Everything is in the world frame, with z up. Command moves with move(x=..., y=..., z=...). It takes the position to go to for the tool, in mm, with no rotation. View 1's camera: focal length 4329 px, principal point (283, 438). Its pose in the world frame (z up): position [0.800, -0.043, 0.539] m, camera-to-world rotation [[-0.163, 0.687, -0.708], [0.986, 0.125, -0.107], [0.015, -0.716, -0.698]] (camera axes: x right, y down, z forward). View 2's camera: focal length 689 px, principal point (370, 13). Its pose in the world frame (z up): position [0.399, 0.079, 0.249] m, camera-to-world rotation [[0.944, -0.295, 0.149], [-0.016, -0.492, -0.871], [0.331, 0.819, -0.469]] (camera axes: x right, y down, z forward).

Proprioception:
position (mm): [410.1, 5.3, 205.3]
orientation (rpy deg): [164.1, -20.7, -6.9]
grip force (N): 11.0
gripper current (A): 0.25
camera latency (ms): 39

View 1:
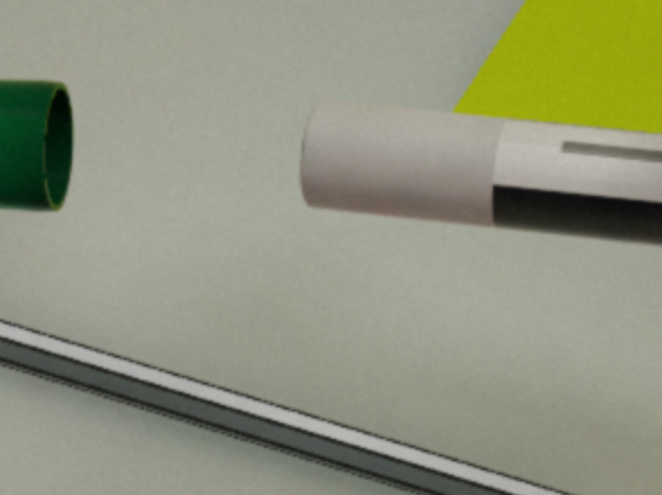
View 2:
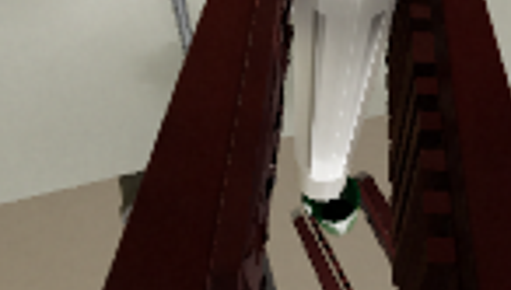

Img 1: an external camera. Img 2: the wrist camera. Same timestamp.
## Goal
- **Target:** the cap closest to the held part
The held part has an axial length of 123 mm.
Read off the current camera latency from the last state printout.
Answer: 39 ms
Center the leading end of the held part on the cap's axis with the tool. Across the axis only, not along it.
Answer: move(x=412.2, y=5.2, z=206.4)
